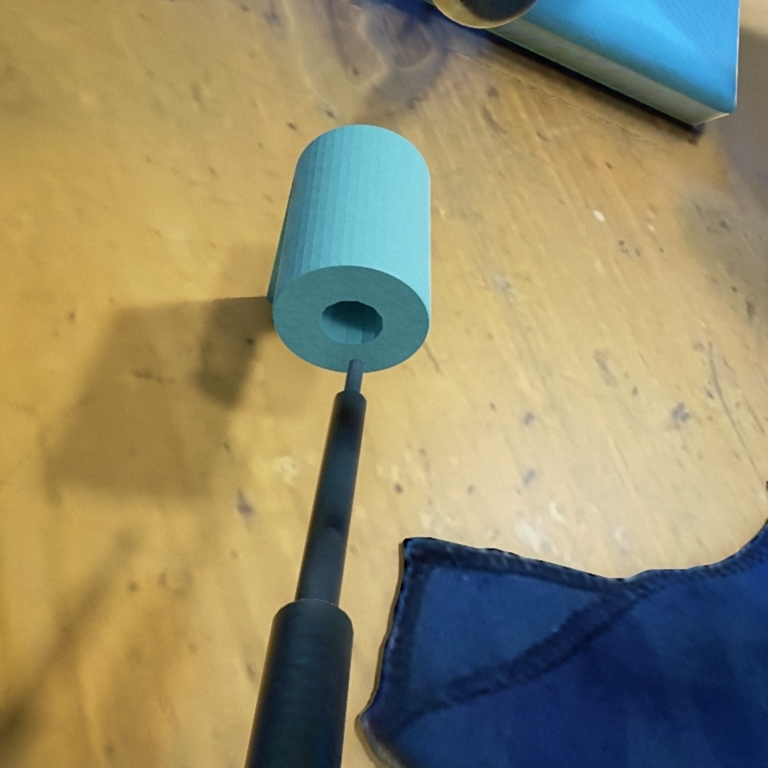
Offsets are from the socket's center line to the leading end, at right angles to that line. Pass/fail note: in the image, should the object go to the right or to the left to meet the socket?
To the left

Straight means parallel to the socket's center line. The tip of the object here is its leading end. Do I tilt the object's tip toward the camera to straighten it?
Yes.

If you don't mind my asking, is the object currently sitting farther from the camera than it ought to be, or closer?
farther

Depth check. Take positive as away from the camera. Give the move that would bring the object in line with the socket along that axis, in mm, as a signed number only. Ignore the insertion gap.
-3.6

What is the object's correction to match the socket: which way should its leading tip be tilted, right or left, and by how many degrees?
Left, 2.5 degrees
